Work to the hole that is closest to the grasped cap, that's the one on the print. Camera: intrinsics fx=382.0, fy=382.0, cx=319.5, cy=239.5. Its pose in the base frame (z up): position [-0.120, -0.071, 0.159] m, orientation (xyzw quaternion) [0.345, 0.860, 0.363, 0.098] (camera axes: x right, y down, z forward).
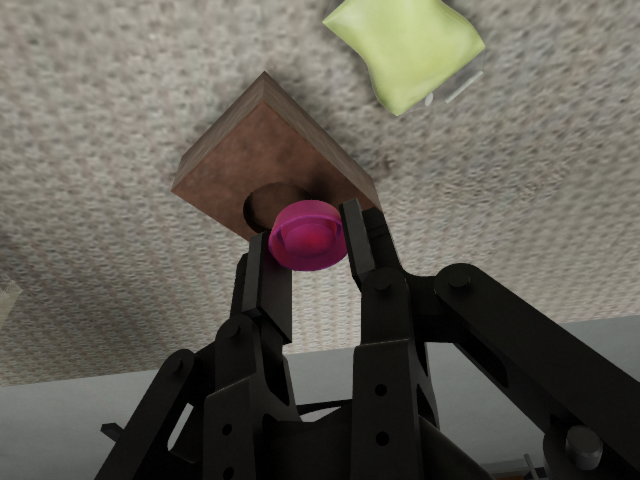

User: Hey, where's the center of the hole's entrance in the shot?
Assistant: [280, 212]

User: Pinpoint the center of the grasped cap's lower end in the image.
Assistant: [308, 224]

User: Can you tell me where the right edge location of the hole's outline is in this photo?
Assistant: [316, 211]

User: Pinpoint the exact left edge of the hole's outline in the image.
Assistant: [243, 214]

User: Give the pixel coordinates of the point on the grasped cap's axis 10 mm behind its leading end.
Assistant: [310, 244]

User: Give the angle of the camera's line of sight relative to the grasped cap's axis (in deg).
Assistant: 45 degrees

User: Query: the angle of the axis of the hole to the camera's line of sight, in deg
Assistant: 40 degrees

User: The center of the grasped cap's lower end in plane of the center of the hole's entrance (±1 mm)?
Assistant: no

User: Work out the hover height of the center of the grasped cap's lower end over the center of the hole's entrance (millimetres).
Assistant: 25 mm

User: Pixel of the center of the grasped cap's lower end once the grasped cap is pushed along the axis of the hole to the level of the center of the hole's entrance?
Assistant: [304, 186]

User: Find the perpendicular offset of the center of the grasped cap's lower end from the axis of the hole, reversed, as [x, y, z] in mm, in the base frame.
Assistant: [17.6, 2.7, 0.0]

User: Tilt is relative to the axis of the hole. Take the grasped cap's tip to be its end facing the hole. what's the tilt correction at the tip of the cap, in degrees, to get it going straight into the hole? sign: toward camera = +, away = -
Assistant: -3°

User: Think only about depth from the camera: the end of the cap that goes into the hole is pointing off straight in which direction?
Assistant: Toward the camera

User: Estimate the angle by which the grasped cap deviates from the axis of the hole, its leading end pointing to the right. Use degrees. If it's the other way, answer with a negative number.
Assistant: -2

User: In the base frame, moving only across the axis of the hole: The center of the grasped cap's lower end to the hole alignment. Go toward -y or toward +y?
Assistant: +y

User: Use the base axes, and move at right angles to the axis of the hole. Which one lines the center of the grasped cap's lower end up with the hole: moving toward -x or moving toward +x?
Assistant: +x

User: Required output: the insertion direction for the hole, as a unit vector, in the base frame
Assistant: [0.00, 0.00, -1.00]

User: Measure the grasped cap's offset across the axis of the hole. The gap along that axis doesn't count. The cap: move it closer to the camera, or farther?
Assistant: Farther
